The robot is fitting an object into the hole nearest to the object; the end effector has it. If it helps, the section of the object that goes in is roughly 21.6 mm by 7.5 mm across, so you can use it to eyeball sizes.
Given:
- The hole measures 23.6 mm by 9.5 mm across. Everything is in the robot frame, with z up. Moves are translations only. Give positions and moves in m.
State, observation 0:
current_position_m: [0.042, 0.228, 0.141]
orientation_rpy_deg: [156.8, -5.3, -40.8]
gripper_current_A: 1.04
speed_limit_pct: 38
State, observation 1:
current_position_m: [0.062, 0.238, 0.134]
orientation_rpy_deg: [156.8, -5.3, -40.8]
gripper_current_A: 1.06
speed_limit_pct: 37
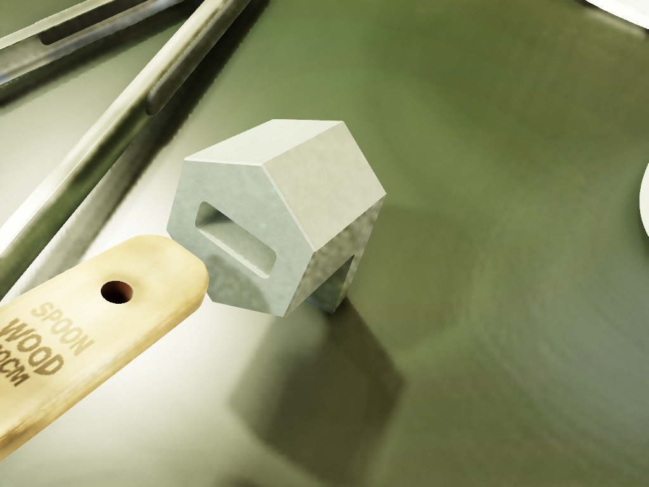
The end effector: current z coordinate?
0.134 m

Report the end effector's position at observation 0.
[0.042, 0.228, 0.141]
